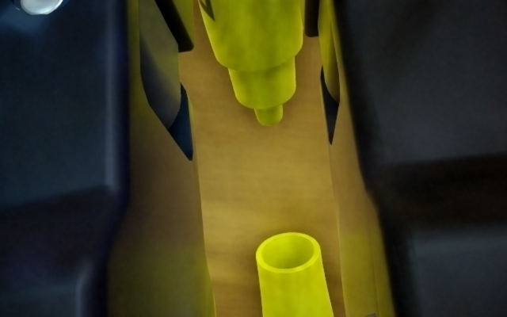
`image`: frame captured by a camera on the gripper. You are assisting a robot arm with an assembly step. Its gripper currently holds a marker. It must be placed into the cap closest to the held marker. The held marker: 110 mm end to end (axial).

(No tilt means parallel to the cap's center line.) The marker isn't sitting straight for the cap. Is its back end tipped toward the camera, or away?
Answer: Toward
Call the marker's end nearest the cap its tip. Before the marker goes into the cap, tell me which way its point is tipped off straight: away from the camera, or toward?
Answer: Away
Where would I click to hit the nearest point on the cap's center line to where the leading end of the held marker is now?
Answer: (267, 121)
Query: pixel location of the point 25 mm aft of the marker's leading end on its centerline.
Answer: (253, 16)
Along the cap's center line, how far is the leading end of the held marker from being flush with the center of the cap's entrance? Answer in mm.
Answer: 34.6 mm
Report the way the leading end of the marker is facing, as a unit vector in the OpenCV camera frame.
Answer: [0.15, 0.70, 0.70]
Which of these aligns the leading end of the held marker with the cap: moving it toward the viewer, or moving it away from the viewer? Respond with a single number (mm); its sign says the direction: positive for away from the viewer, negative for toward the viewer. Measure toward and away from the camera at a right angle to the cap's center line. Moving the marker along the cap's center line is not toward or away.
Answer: +2.0
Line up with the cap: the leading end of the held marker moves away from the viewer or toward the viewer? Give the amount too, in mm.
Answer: Away, 2.0 mm
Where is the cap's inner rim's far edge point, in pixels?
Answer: (285, 235)
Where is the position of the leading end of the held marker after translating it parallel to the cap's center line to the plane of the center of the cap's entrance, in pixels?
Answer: (291, 256)
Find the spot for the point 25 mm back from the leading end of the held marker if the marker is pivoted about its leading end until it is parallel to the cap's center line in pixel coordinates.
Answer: (252, 2)
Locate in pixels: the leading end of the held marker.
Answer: (271, 124)
